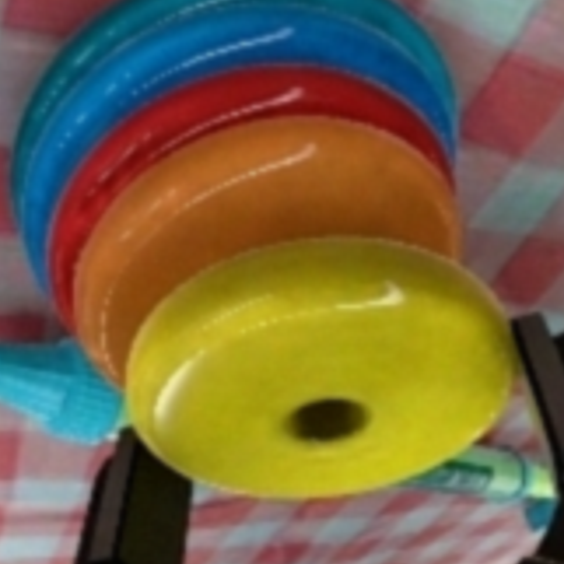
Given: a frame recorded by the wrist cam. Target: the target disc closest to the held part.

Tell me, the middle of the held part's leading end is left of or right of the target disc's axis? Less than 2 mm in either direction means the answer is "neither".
Right
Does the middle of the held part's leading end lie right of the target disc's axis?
Yes
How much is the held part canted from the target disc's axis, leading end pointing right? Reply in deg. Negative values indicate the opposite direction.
11.3
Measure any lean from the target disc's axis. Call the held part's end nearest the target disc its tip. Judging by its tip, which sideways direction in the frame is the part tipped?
Right
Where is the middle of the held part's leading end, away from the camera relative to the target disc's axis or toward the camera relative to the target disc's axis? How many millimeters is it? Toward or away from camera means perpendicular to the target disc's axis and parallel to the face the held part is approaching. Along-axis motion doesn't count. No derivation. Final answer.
1.8 mm toward
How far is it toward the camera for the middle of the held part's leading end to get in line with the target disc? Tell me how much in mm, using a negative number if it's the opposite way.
-1.8
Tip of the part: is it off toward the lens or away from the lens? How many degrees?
Away from the lens, 2.3°
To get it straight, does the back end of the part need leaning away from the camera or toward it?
Away from the camera
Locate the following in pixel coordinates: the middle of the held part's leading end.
[320, 362]
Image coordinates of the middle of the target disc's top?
[282, 312]
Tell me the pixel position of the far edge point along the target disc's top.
[318, 404]
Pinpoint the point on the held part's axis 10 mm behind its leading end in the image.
[325, 404]
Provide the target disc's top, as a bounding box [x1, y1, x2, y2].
[87, 155, 459, 422]
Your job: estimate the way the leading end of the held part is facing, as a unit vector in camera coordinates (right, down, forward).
[-0.15, -0.81, 0.57]
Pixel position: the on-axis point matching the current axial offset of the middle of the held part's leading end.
[304, 373]
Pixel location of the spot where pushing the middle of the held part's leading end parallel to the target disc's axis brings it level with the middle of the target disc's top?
[297, 301]
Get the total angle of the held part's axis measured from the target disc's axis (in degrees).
11.5
